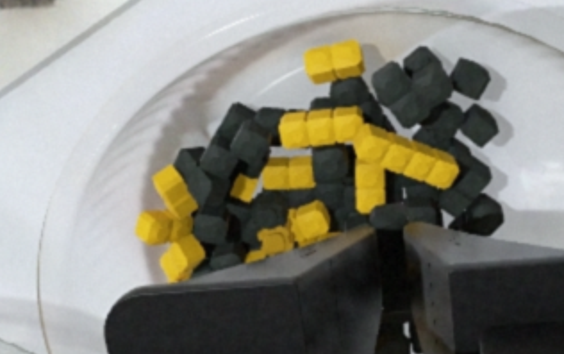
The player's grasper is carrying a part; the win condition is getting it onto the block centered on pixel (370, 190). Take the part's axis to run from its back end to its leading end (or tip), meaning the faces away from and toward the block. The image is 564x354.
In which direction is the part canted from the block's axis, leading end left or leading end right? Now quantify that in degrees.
Right, 1°
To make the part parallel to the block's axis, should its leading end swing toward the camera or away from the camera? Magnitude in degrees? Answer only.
Toward, 10°
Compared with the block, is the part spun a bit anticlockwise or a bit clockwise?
anticlockwise
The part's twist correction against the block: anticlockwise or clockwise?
The twist correction is clockwise.
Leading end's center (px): [394, 251]
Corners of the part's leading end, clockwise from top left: [369, 205], [406, 201], [418, 296], [381, 299]
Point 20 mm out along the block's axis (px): [368, 231]
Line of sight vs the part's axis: 23°
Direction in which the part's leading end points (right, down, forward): [0.05, -0.21, 0.98]
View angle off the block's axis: 29°
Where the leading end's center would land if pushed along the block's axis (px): [393, 189]
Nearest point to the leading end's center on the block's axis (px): [368, 252]
